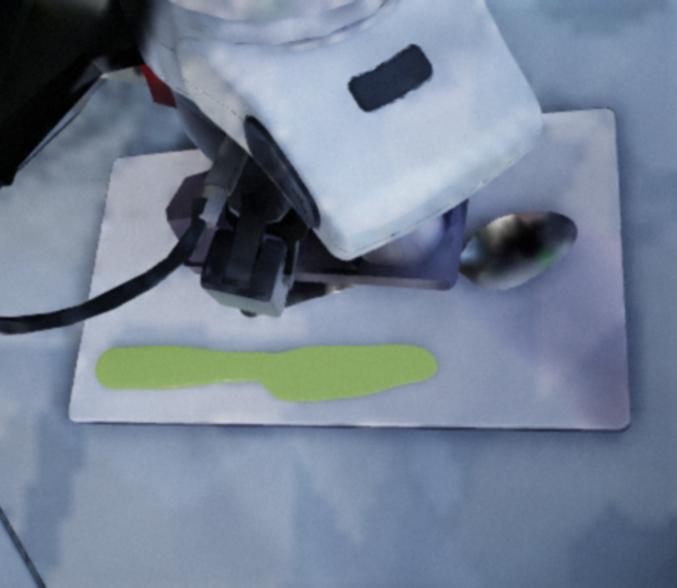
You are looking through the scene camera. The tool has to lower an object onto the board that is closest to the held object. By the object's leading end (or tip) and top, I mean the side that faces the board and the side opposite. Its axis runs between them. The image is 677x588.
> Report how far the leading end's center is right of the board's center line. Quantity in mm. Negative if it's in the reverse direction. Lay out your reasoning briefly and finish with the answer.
Leading end at (323, 226), board at (327, 268)
Gap along the axis ≈ 20.3 mm
Pushed straight on, it lands at (336, 244)
Its miss has a component of 9.4 px right
Scale that way ≈ 1.95 px/mm
Offset = 9.4 / 1.95 = 4.8 mm
Final answer: 4.8

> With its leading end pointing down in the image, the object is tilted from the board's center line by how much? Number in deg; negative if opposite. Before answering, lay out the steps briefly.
Leading end at (323, 226)
10 mm back along its center line: (314, 217)
If it were straight, that would be at (317, 217)
The difference has a component of 1.0 px up in the image
At about 1.9 px/mm, that's 1.0 / 1.9 = 0.5 mm
Its top leans asin(0.5 / 10) = 3° that way, so its leading end points down in the image
Final answer: 3

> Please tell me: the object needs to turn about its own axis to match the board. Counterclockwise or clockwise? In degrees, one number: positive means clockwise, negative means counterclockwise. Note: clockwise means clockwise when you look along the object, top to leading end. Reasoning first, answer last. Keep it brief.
Across its leading end, its midline runs from (309, 283) to (337, 172)
Matched to the board, that would run from (317, 282) to (329, 173)
So it's rolled about 9° clockwise
Final answer: -9

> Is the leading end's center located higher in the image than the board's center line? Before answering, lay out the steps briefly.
Leading end at (323, 226), board at (327, 268)
Gap along the axis ≈ 20.3 mm
Pushed straight on, it lands at (336, 244)
Its miss has a component of 22.4 px up in the image
Scale that way ≈ 1.83 px/mm
Offset = 22.4 / 1.83 = 12.2 mm
Final answer: yes

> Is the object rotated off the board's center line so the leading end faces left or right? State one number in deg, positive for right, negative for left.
7

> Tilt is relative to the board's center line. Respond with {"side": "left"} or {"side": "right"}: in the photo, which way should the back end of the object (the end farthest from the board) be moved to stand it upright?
{"side": "right"}

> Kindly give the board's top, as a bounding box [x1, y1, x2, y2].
[64, 99, 630, 428]

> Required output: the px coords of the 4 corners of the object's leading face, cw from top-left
(218, 175), (478, 169), (453, 290), (187, 276)

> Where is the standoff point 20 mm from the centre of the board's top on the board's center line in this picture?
(314, 251)

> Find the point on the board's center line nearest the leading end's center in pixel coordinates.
(314, 251)
